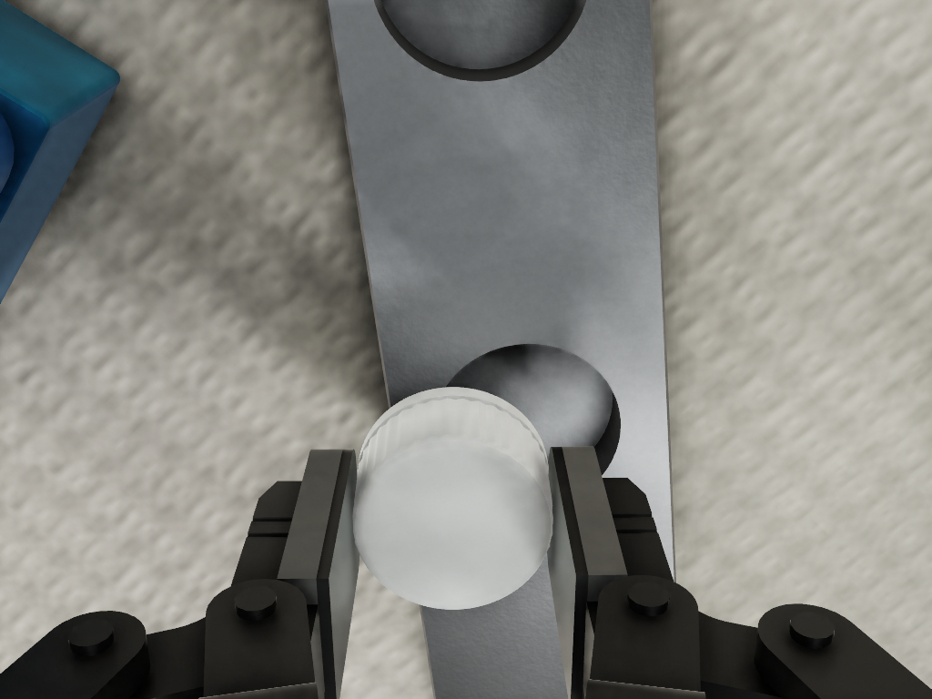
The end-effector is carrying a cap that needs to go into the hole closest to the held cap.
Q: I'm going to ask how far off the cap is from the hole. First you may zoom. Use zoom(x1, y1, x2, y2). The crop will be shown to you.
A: zoom(250, 120, 760, 630)
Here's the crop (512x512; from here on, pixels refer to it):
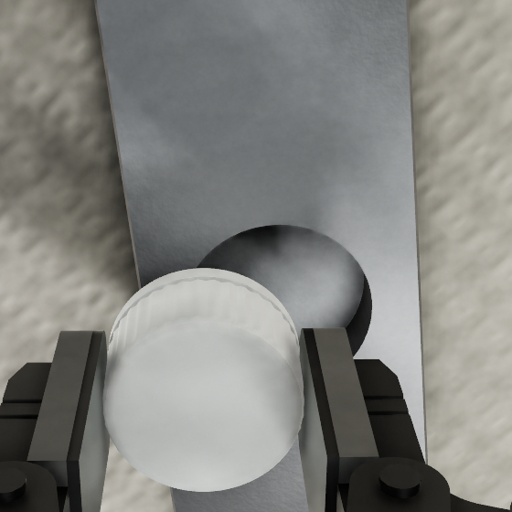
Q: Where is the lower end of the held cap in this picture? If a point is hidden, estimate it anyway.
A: (203, 354)
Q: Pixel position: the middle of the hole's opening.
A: (277, 311)
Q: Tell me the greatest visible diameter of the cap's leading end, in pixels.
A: 190 px
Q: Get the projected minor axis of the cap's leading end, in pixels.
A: 167 px
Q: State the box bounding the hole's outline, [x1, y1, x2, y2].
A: [183, 225, 372, 391]
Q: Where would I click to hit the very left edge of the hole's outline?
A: (183, 317)
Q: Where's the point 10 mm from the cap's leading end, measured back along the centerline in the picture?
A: (203, 384)
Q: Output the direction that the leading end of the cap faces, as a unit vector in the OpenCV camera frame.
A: [-0.01, -0.38, 0.92]
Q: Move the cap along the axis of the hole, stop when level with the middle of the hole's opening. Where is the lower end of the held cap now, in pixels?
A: (203, 329)
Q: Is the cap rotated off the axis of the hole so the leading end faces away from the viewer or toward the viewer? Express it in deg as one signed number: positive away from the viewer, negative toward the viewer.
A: 1
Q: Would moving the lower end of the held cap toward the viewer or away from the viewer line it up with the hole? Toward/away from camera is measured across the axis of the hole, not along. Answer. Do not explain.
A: Toward
